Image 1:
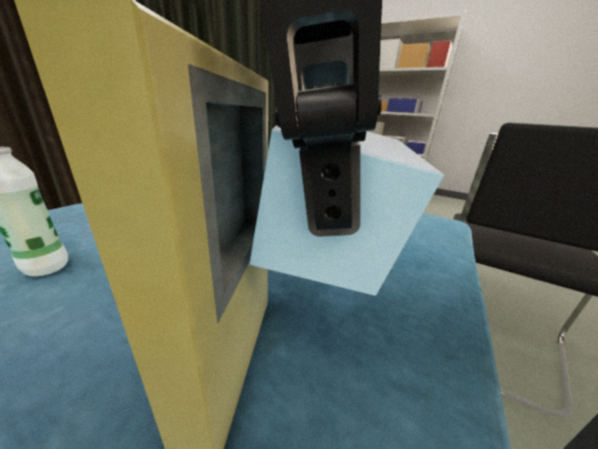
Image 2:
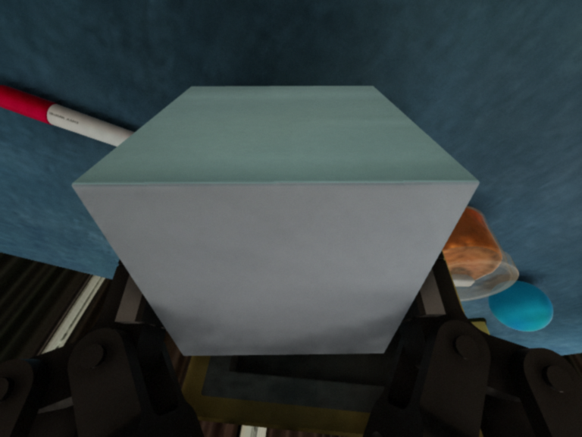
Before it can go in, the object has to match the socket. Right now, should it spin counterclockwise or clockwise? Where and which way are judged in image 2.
clockwise
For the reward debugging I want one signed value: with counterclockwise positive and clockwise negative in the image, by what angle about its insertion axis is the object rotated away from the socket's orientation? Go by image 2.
5°
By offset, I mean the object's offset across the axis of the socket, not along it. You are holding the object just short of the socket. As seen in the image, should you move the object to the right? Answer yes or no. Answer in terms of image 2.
Yes
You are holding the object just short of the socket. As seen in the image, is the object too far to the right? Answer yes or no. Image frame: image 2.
No
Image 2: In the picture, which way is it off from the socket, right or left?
left
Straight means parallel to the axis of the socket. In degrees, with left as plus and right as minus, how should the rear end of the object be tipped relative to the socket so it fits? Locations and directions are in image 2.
-2°
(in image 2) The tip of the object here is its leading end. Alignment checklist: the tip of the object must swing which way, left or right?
left
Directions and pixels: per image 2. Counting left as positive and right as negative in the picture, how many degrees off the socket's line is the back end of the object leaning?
2°
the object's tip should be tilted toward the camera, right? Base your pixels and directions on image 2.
no
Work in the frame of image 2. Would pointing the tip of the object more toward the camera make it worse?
Yes
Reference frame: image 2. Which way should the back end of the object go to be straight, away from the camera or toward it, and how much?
Toward the camera, 10 degrees.
